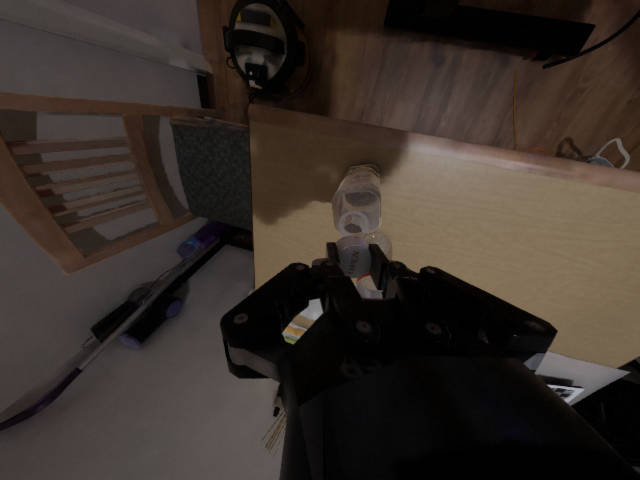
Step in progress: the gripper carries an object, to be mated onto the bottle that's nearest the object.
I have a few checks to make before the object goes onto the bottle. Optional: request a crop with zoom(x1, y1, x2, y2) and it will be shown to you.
zoom(310, 190, 410, 290)
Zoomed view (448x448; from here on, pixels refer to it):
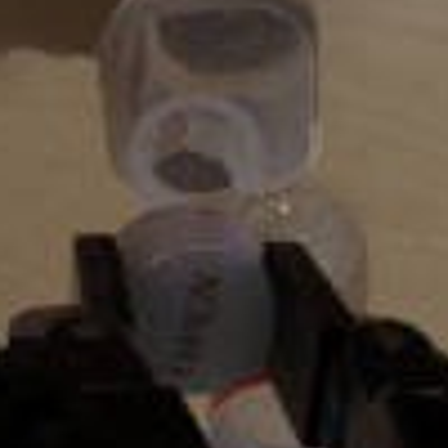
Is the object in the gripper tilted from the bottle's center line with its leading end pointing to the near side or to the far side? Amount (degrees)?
Far side, 11 degrees
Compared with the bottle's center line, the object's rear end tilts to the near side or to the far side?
Near side
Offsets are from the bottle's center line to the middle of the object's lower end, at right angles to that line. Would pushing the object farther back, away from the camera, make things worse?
Yes
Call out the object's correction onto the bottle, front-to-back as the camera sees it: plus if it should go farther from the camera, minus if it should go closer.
-2.5 mm
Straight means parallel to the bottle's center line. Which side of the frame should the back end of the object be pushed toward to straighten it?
Left
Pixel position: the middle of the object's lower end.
[178, 276]
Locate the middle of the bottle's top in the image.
[187, 195]
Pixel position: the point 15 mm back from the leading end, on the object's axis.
[190, 310]
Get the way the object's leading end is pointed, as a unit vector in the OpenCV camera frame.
[0.00, -0.35, 0.94]
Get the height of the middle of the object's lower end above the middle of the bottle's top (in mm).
29.4 mm
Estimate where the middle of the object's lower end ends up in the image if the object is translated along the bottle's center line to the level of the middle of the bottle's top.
[192, 206]
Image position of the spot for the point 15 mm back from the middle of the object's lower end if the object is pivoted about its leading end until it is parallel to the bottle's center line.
[169, 320]
